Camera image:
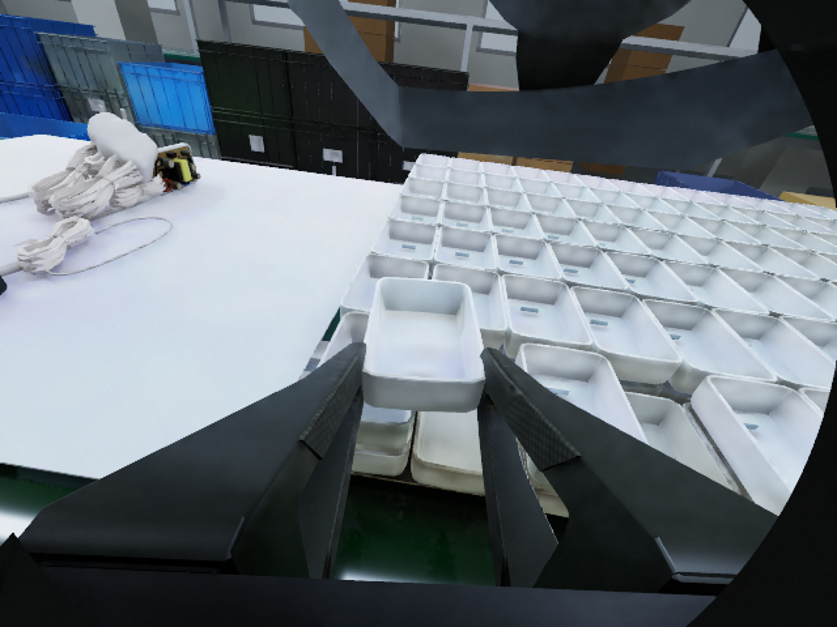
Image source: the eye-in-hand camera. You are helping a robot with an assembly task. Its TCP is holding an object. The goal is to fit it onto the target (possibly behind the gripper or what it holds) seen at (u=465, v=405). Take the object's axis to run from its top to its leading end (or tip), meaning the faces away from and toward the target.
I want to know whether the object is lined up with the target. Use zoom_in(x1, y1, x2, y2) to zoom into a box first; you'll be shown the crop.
zoom_in(290, 217, 700, 627)
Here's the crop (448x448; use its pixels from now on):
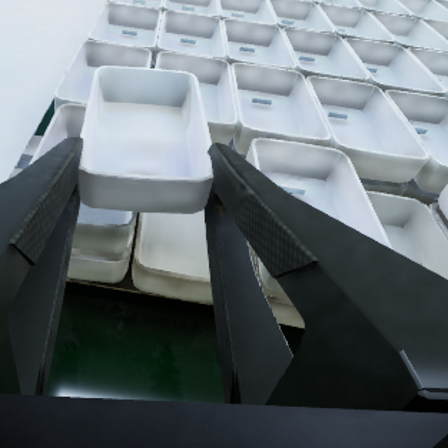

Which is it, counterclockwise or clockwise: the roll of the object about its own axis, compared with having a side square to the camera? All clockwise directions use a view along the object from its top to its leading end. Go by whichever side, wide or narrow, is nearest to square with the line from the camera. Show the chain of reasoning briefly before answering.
Across its leading end, its midline runs from (93, 149) to (190, 156)
Square to the camera, that would run from (93, 147) to (190, 158)
So it's rolled about 4° counterclockwise
Answer: counterclockwise

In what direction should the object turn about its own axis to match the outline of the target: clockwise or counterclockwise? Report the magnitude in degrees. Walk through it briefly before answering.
Across its leading end, its midline runs from (93, 149) to (190, 156)
Matched to the target, that would run from (94, 146) to (190, 159)
So it's rolled about 6° counterclockwise
Answer: clockwise, 6°

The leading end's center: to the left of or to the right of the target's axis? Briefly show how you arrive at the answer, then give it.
Leading end at (142, 152), target at (192, 206)
Gap along the axis ≈ 22.5 mm
Pushed straight on, it lands at (136, 195)
Its miss has a component of 57.2 px left
Scale that way ≈ 2.63 px/mm
Offset = 57.2 / 2.63 = 21.7 mm
Answer: left
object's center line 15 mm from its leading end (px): (145, 118)
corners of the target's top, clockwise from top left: (148, 146), (237, 160), (253, 290), (130, 269)
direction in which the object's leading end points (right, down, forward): [-0.08, 0.82, 0.57]
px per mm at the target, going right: 2.7
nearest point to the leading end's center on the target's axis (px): (203, 163)
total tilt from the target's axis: 1°
